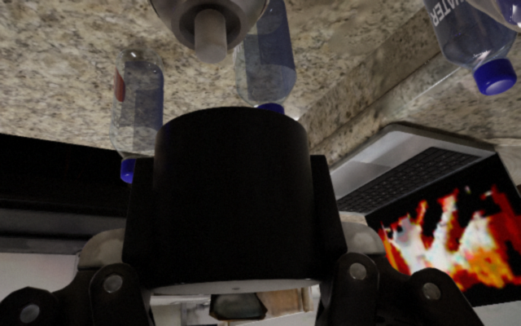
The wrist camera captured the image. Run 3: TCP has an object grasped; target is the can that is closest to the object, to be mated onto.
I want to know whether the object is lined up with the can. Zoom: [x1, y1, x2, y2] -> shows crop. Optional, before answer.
[90, 0, 390, 300]
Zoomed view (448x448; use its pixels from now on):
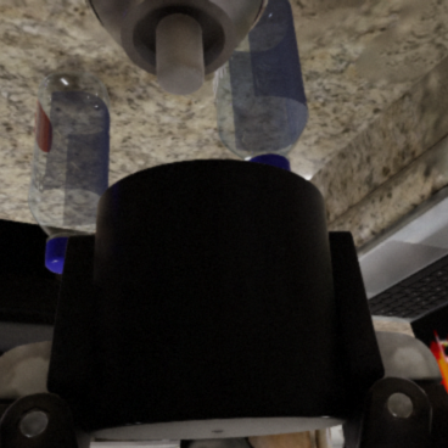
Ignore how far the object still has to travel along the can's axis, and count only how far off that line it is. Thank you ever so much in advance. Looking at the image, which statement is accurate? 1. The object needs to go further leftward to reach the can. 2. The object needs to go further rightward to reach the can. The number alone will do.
1
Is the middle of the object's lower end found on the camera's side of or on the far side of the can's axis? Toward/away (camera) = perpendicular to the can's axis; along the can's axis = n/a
Far side
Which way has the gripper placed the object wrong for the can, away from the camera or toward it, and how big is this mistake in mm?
Away from the camera, 3 mm.
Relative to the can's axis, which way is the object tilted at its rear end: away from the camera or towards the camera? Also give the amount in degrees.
Away, 4°
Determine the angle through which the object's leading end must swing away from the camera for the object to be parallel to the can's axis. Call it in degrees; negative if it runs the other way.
+4
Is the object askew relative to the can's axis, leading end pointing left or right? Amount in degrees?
Right, 2°
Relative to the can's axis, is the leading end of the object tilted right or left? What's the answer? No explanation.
Right
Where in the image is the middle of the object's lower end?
[212, 214]
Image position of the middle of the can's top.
[181, 82]
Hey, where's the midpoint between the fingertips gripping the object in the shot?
[212, 247]
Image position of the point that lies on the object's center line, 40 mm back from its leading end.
[217, 392]
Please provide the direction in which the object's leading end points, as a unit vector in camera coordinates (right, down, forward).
[-0.05, -0.93, 0.37]
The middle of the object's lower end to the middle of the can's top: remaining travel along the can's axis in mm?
37 mm
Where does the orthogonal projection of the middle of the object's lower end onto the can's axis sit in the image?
[186, 209]
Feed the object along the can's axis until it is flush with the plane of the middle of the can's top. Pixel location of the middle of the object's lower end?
[204, 89]
